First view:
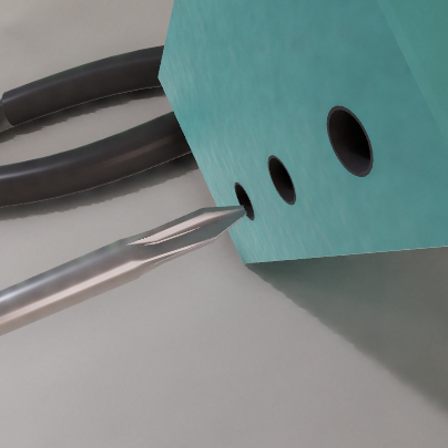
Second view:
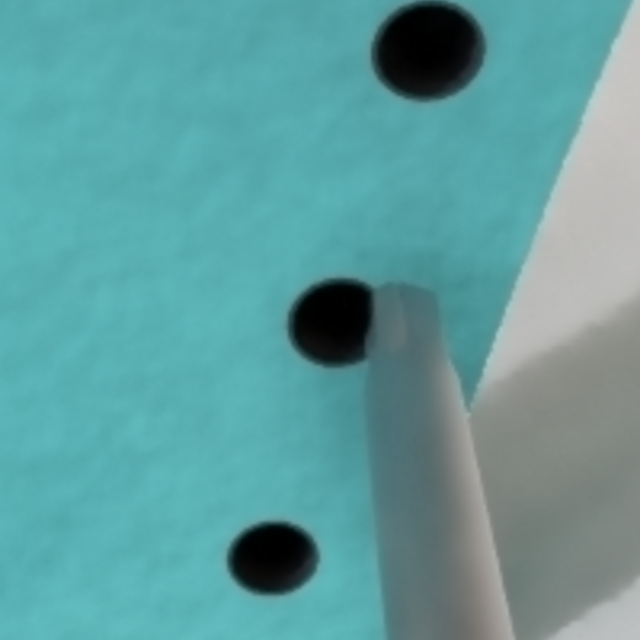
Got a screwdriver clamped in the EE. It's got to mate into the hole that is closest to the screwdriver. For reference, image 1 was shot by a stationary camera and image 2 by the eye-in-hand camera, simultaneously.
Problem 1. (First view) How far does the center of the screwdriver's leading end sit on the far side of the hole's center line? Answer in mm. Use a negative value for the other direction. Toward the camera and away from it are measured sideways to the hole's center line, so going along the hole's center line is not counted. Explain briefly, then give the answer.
The first view: leading end at [244, 210], hole at [281, 180]
The second view: leading end at [396, 289], hole at [338, 323]
Let g be the gap along the axis, d the offset away from the first view's camera, and s the offset downward in the first view
s ≈ 1.7 mm
In the first view it looks 5.4 mm out along the axis: 0.95 g + 0.31 d = 5.4
In the second view it looks -2.0 mm out along the axis: 0.43 g + 0.85 d + 0.3 s = -2.0
Solving: g = 8.0 mm, d = -7.0 mm
=> -7.0
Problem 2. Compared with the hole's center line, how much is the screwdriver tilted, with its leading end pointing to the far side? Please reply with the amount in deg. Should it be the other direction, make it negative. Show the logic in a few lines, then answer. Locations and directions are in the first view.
If it were straight, the screwdriver would be seen about 76° from end-on
It's seen about 75° from end-on
Its rear end leans 76 - 75 = 1° to the near side, so its leading end points to the far side
=> 1
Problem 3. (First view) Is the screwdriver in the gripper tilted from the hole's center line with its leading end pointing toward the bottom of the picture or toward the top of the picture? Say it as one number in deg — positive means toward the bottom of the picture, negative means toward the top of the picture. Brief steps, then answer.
Leading end at [244, 210]
30 mm back along its center line: [32, 299]
If it were straight, that would be at [34, 301]
The difference has a component of 2.3 px toward the top of the picture
At about 7.32 px/mm, that's 2.3 / 7.32 = 0.3 mm
Its rear end leans asin(0.3 / 30) = 1° that way, so its leading end points toward the bottom of the picture
=> 1
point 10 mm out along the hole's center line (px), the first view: [213, 209]
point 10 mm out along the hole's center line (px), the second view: [342, 384]
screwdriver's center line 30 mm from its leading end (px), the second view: [428, 515]
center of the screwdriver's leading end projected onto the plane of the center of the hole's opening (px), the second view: [390, 245]
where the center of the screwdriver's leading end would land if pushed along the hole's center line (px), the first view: [304, 184]
